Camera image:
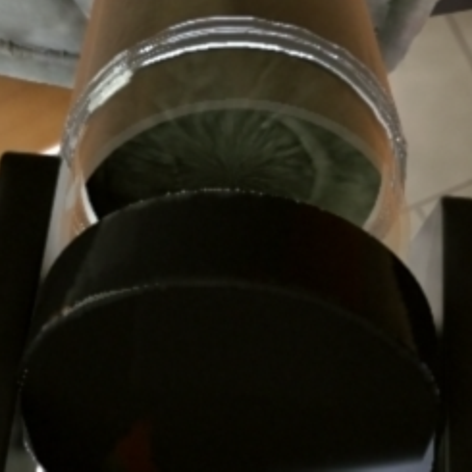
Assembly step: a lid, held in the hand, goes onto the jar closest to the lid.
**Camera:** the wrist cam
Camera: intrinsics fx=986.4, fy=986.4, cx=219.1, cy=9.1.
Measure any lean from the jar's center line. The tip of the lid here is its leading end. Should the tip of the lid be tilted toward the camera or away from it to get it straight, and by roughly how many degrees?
Away from the camera, 3°
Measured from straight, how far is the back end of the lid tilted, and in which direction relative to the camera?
3°, away from the camera
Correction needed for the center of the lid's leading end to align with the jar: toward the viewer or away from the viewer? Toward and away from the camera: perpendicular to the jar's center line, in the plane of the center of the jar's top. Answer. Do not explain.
Toward
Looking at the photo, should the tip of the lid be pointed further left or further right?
It should be pointed further left.
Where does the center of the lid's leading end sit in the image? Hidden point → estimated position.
(234, 338)
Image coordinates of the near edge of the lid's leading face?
(228, 187)
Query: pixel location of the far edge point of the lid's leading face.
(238, 460)
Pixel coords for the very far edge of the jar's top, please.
(238, 372)
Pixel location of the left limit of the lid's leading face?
(39, 328)
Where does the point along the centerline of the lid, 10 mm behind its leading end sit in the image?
(227, 414)
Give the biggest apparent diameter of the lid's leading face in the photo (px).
397 px
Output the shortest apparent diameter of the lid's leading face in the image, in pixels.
270 px
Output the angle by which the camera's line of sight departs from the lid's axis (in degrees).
50 deg
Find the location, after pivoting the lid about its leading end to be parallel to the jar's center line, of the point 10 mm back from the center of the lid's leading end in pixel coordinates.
(235, 410)
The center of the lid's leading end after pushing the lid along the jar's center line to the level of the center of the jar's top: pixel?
(233, 304)
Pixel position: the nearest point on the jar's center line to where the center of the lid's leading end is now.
(236, 278)
